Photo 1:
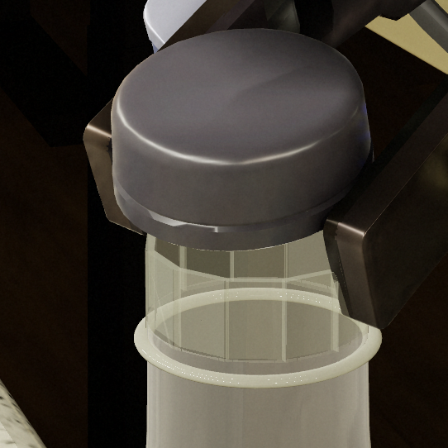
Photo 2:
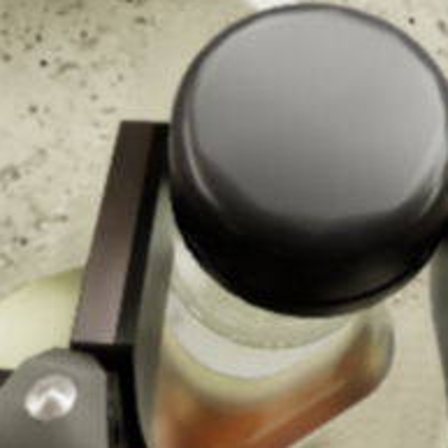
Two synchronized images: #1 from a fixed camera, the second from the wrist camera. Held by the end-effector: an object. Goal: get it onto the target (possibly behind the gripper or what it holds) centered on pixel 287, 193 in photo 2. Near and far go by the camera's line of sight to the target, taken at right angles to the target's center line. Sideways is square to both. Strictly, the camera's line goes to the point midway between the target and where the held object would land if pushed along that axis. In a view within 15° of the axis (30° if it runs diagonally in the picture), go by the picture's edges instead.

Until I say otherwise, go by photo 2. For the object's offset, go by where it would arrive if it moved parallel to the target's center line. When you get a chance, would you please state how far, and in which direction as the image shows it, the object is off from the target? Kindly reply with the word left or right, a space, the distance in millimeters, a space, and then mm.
right 2 mm

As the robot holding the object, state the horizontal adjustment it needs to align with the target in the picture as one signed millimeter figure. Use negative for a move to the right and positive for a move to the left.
+2 mm

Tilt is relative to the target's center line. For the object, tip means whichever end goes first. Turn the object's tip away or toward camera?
away

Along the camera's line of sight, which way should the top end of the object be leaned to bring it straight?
Toward the camera

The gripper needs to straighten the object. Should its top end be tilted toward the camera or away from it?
toward

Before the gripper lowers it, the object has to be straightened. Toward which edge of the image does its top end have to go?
Right

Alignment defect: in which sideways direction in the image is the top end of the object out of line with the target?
Left

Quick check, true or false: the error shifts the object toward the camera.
False
